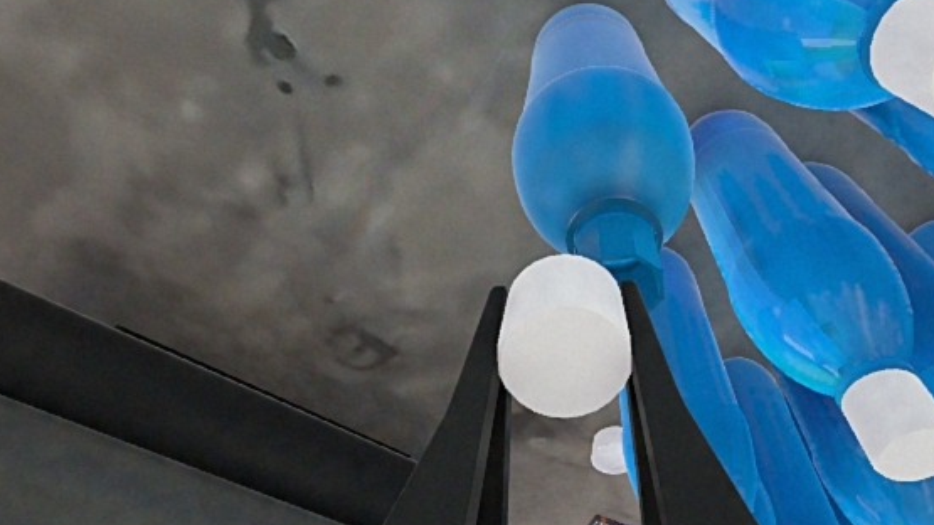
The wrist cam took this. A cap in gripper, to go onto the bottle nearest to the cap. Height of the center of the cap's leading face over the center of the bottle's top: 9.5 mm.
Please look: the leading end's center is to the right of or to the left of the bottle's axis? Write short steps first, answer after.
Leading end at x=564, y=308, bottle at x=622, y=289
Gap along the axis ≈ 9.5 mm
Pushed straight on, it lands at x=564, y=284
Its miss has a component of 56.5 px to the left
Scale that way ≈ 3.55 px/mm
Offset = 56.5 / 3.55 = 15.9 mm
So: Left
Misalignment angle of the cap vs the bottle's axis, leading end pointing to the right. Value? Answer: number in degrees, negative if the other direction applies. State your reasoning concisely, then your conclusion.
Leading end at x=564, y=308
20 mm back along its center line: x=565, y=353
If it were straight, that would be at x=564, y=367
The difference has a component of 1.9 px to the right
At about 4.38 px/mm, that's 1.9 / 4.38 = 0.4 mm
Its back end leans asin(0.4 / 20) = 1° that way, so its leading end points to the left
So: -1
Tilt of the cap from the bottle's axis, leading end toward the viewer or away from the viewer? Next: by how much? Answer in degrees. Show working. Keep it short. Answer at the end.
Leading end at x=564, y=308
20 mm back along its center line: x=565, y=353
If it were straight, that would be at x=564, y=367
The difference has a component of 12.8 px toward the viewer
At about 3.19 px/mm, that's 12.8 / 3.19 = 4.0 mm
Its back end leans asin(4.0 / 20) = 12° that way, so its leading end points away from the viewer
So: Away, 12 deg
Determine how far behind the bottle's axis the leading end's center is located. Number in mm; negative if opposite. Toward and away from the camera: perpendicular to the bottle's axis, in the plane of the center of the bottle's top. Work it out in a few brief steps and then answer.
Leading end at x=564, y=308, bottle at x=622, y=289
Gap along the axis ≈ 9.5 mm
Pushed straight on, it lands at x=564, y=284
Its miss has a component of 9.0 px toward the viewer
Scale that way ≈ 2.81 px/mm
Offset = 9.0 / 2.81 = 3.2 mm
So: -3.2
